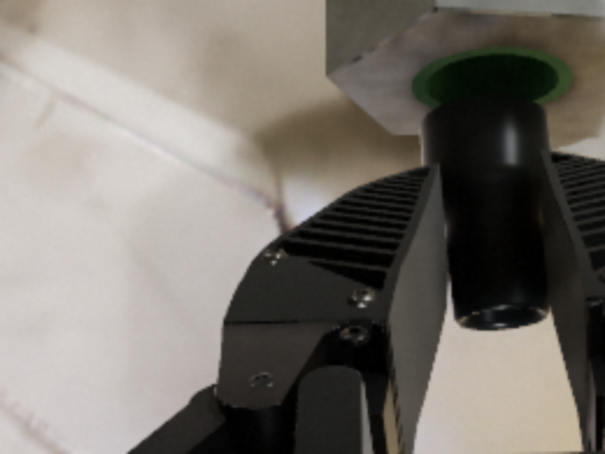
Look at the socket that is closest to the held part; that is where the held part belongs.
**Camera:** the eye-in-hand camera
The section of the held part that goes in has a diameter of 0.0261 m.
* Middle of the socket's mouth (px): [492, 84]
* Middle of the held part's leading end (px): [483, 124]
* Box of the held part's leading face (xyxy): [419, 94, 547, 151]
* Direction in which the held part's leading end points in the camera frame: [-0.07, -0.94, 0.34]
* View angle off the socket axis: 65°
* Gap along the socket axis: 6 mm
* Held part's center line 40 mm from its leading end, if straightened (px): [497, 316]
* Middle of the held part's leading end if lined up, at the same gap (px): [494, 112]
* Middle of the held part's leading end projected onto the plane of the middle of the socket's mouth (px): [481, 96]
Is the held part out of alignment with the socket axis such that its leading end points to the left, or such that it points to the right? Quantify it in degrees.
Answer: Left, 1°
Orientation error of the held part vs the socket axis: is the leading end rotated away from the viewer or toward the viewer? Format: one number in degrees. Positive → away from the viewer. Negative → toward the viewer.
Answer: +4
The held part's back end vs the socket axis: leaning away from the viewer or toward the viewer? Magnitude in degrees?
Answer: Toward, 4°
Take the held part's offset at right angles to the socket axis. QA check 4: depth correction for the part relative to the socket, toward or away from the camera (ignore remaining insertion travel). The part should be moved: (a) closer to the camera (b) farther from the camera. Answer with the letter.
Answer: a
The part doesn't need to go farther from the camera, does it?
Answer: No, it doesn't.
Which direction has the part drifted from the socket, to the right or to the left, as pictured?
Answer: It has drifted to the left.
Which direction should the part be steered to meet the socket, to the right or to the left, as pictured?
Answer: It should be steered to the right.
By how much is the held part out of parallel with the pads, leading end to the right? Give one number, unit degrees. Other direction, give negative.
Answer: -2
